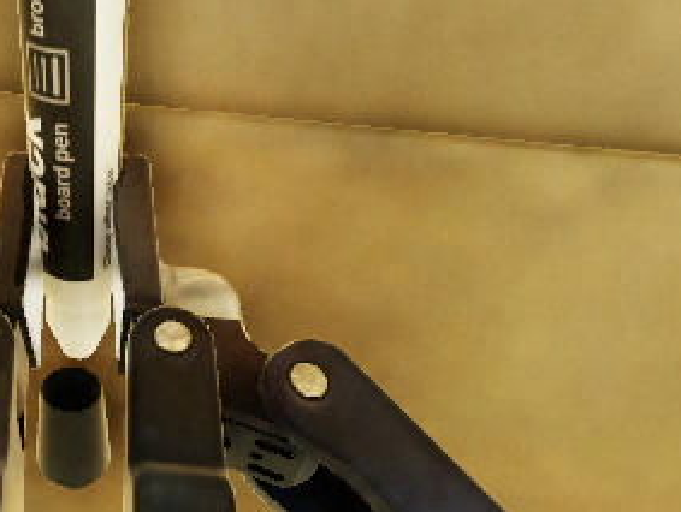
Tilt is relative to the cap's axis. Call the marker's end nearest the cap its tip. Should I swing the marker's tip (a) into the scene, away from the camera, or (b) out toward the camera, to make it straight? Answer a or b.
b

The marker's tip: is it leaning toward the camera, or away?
away

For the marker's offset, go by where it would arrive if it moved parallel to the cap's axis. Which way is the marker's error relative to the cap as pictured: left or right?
Right

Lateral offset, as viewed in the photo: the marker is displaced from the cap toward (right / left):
Right

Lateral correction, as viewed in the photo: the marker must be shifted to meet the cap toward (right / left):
Left
